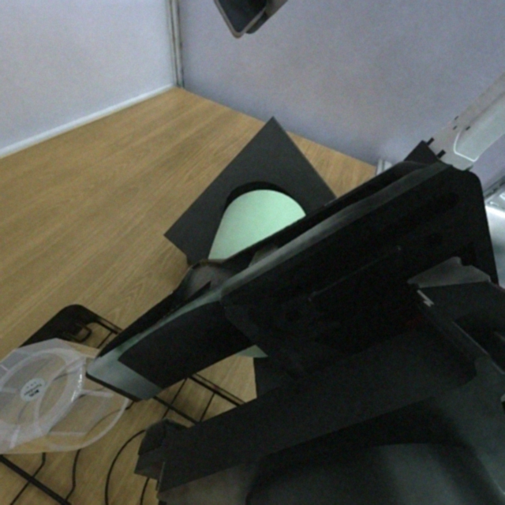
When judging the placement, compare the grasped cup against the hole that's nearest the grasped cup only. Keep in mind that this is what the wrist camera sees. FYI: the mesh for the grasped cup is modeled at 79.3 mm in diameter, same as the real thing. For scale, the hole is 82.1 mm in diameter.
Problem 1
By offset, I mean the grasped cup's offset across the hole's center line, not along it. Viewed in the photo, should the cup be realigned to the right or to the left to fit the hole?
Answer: Left
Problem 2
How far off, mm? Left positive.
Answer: -6.5 mm
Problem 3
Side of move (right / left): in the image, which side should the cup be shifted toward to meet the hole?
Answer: Left
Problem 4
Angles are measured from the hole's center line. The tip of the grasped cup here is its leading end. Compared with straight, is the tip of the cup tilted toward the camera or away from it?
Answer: The tip is tilted 10° toward the camera.
